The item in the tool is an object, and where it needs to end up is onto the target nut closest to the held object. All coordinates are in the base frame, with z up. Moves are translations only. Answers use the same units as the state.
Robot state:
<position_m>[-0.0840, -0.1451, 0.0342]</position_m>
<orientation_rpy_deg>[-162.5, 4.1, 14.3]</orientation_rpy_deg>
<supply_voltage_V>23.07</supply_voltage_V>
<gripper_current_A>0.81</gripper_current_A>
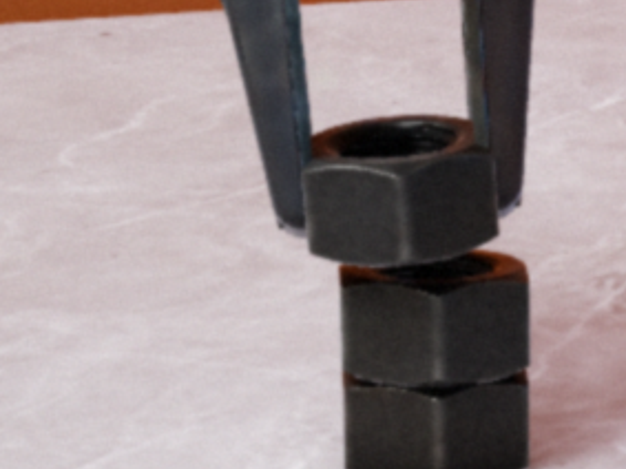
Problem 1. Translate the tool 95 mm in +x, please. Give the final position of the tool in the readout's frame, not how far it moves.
[0.0110, -0.1451, 0.0342]
